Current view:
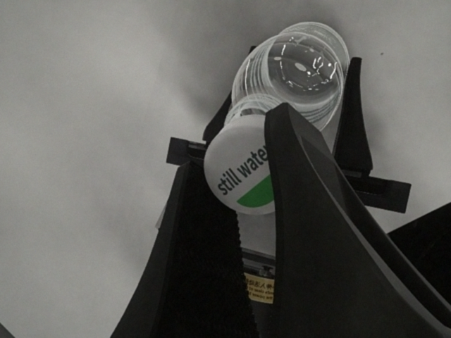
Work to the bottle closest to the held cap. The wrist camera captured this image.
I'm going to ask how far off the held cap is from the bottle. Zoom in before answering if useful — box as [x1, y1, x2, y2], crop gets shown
[200, 70, 400, 270]
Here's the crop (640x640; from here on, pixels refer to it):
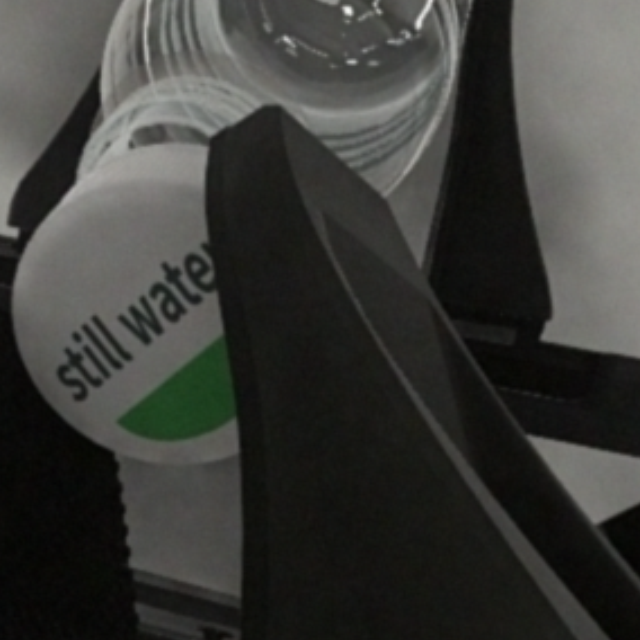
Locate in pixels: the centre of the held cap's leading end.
(184, 285)
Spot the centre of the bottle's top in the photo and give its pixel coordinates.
(168, 210)
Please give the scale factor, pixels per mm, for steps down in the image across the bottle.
7.5
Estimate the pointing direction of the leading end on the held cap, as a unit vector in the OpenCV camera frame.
[0.31, -0.41, 0.86]
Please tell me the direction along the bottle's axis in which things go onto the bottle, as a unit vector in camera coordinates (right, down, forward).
[0.31, -0.40, 0.86]
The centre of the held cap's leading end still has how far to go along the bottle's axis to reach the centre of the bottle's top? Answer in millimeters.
25 mm
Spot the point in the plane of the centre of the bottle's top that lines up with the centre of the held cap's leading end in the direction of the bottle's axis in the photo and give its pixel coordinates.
(233, 208)
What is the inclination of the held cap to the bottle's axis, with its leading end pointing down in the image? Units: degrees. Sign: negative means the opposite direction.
-1
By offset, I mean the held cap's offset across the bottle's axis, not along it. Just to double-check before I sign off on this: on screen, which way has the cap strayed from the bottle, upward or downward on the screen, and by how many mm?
Upward, 1 mm
